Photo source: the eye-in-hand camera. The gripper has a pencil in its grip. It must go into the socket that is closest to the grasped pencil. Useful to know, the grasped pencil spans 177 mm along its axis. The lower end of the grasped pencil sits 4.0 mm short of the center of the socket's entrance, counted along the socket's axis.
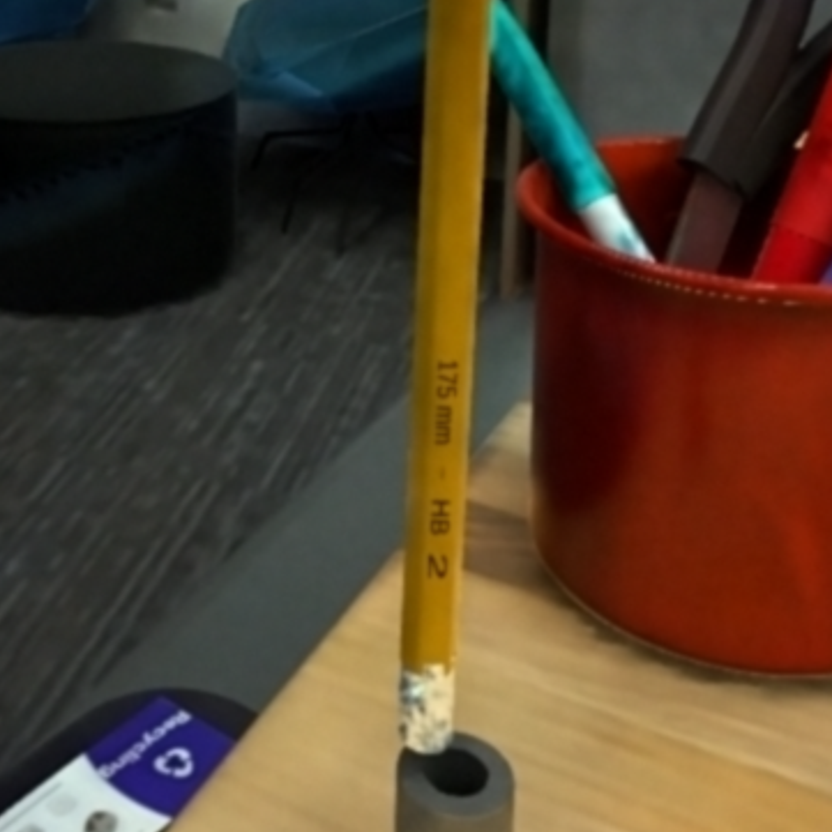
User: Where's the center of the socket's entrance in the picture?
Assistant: (455, 771)
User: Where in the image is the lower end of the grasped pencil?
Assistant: (425, 733)
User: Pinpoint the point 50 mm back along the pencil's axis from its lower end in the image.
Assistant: (440, 413)
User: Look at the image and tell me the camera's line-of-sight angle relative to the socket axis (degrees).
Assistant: 50°
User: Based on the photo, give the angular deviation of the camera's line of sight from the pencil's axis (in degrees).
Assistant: 50°
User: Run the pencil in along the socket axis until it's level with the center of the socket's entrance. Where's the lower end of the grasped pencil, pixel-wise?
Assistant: (424, 758)
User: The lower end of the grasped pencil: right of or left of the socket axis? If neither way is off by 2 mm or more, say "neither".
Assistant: left
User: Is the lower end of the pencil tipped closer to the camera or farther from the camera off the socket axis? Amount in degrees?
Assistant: farther, 1°
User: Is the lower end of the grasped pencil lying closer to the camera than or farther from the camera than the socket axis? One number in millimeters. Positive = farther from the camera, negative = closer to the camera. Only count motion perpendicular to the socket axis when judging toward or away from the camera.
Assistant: 1.6
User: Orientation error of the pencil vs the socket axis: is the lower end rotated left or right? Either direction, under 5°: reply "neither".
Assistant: neither
